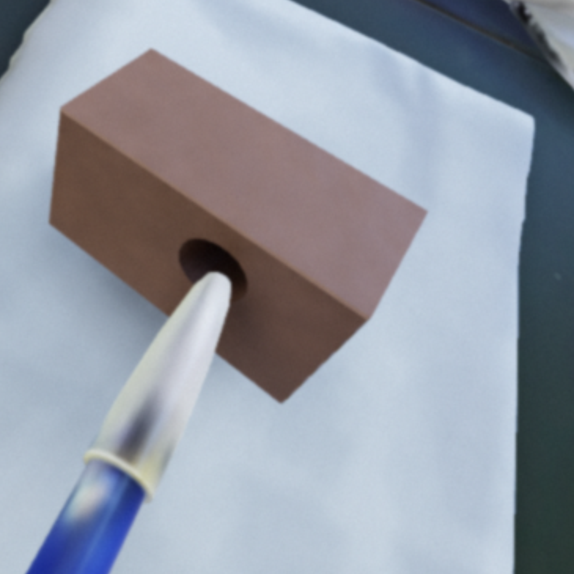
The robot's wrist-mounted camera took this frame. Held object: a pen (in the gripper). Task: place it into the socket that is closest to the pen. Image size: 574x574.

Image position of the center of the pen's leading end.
(219, 279)
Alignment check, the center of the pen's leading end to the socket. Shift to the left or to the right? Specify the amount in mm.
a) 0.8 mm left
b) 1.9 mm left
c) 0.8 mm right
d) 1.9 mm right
b
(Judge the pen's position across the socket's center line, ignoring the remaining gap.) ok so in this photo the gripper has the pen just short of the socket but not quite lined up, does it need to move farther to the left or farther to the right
farther to the left
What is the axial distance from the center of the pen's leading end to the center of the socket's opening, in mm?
3.4
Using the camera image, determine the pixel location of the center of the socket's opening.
(211, 271)
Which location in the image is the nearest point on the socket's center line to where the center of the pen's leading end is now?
(201, 282)
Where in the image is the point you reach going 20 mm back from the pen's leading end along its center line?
(170, 375)
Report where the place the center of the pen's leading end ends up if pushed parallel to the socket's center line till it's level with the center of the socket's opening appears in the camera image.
(229, 267)
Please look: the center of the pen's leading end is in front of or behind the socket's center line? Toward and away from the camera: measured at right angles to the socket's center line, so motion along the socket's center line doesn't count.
In front
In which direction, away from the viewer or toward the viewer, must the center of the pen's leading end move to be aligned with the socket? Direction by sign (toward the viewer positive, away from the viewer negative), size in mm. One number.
-4.1
